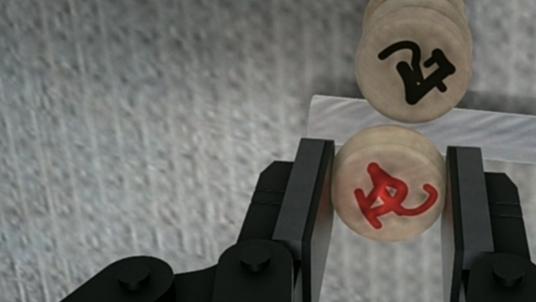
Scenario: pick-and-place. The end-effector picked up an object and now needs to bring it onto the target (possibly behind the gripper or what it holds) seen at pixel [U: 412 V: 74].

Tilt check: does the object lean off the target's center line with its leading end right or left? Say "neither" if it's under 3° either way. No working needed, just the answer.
neither

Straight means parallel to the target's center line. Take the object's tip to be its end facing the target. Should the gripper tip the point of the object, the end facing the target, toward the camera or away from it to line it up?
Away from it

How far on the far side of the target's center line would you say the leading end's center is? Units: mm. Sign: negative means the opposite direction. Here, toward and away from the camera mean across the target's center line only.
20.8

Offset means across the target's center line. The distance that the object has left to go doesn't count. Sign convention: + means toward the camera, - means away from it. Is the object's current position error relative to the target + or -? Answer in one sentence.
The error is -.
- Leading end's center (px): x=389, y=169
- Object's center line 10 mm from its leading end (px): x=387, y=194
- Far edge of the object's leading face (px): x=386, y=215
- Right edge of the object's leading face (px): x=444, y=173
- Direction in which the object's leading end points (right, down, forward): [0.06, -0.47, 0.88]
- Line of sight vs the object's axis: 31°

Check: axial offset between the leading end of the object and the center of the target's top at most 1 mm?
No
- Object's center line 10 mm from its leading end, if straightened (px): x=387, y=191
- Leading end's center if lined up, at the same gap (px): x=412, y=81
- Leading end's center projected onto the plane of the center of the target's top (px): x=390, y=162
